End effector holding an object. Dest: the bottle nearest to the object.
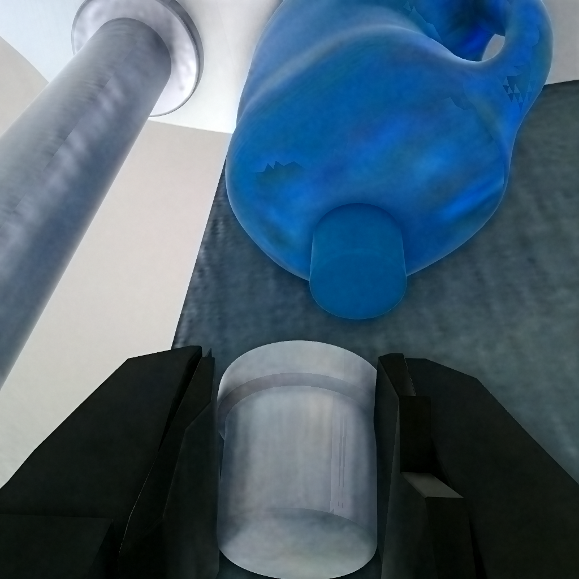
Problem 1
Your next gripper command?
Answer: Move the object 8 mm right and 9 mm toward the camera. Then slide it straight on.
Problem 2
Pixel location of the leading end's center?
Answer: (302, 395)
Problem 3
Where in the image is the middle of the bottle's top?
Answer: (357, 287)
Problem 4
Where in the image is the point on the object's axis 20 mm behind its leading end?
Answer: (296, 522)
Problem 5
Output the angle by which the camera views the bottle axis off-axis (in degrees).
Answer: 42.9°
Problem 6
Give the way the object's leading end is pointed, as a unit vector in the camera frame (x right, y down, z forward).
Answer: [0.06, -0.67, 0.74]
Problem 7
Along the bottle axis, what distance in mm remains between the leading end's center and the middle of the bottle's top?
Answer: 15 mm
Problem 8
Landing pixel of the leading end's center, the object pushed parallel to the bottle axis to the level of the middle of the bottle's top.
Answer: (308, 325)
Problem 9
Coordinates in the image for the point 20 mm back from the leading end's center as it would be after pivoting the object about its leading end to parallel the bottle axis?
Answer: (293, 523)
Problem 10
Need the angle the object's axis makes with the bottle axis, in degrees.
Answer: 1.6°
